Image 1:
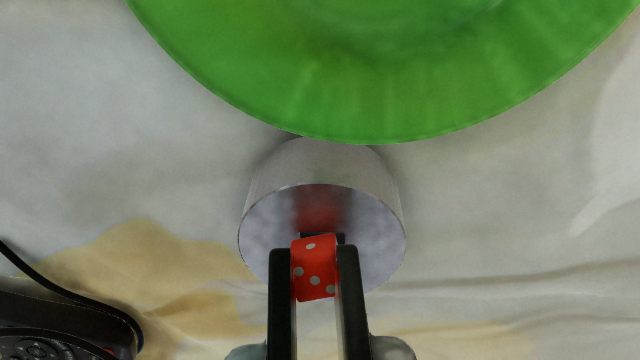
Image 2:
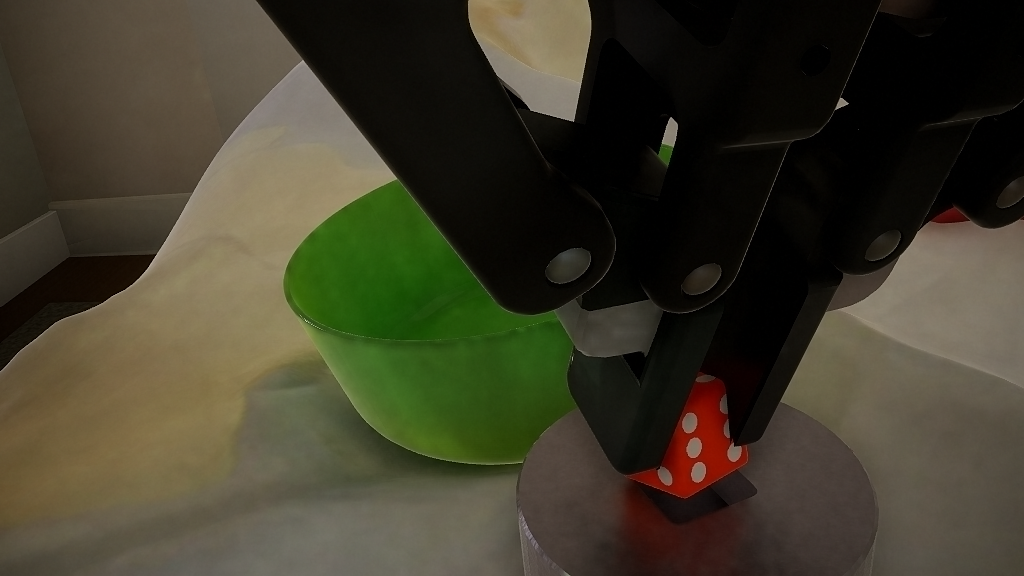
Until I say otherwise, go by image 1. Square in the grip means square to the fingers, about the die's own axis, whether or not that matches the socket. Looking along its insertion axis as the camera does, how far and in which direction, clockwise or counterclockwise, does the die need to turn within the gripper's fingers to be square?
It needs to turn 13° clockwise in the fingers.
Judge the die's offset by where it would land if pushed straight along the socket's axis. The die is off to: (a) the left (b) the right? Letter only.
a
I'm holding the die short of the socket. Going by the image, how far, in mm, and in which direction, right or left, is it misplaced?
1.0 mm, left
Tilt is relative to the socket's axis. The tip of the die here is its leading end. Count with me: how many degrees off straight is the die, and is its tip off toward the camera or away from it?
16 degrees, away from the camera.
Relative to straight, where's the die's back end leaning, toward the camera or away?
It's leaning toward the camera.
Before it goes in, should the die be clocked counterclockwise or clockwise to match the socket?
clockwise
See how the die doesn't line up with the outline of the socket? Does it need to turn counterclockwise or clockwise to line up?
clockwise
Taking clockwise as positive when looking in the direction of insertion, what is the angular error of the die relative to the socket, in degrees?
-14°
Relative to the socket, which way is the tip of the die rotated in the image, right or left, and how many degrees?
Right, 2 degrees
